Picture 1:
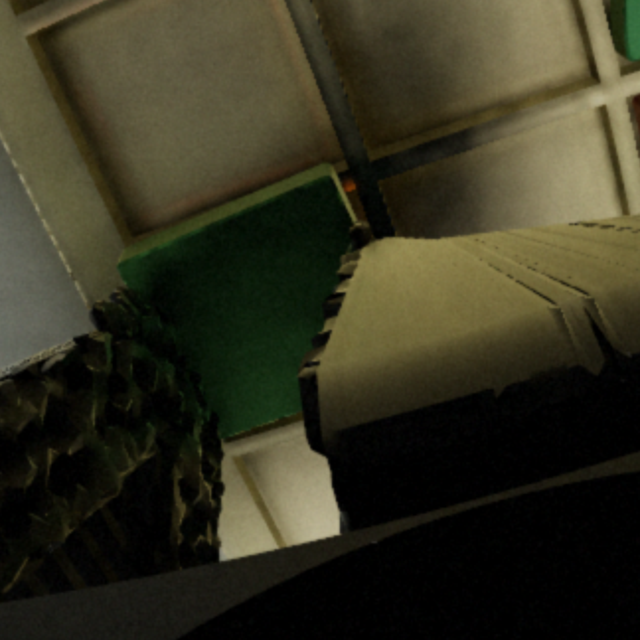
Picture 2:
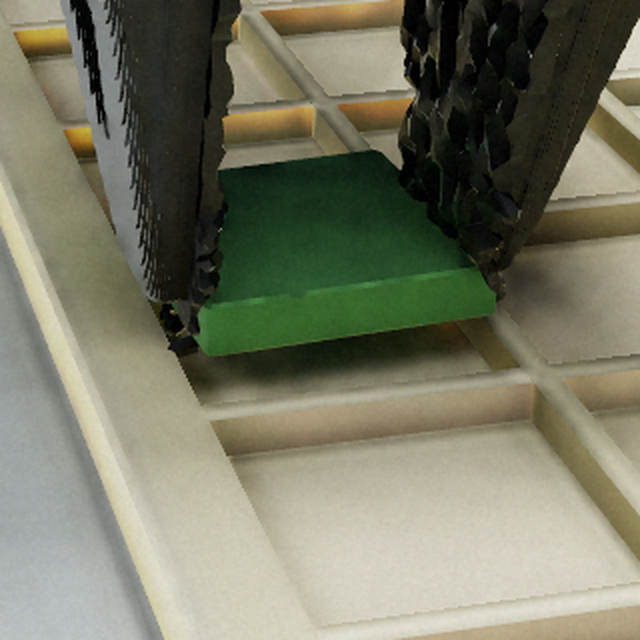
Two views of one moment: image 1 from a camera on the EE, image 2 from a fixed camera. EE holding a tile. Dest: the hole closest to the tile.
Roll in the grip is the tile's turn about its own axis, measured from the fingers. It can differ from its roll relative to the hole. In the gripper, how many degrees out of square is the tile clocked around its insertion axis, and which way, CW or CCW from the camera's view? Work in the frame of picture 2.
5° CCW
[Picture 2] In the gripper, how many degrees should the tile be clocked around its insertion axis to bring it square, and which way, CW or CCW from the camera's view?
5° CW
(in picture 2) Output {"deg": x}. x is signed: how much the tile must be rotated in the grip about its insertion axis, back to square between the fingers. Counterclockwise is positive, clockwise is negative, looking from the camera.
{"deg": -5}
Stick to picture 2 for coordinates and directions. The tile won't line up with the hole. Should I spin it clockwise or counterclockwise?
Spin it 4° clockwise.
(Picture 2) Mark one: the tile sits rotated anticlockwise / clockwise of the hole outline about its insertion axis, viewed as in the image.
anticlockwise
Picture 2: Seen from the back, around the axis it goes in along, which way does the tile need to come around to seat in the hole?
Clockwise
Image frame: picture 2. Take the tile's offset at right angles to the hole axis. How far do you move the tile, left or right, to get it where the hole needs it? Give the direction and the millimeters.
1 mm right
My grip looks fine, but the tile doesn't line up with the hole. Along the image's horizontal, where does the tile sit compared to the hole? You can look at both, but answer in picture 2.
To the left of it.
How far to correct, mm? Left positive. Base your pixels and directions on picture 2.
-1 mm
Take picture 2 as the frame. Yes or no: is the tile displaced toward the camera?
No
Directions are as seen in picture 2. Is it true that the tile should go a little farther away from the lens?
No
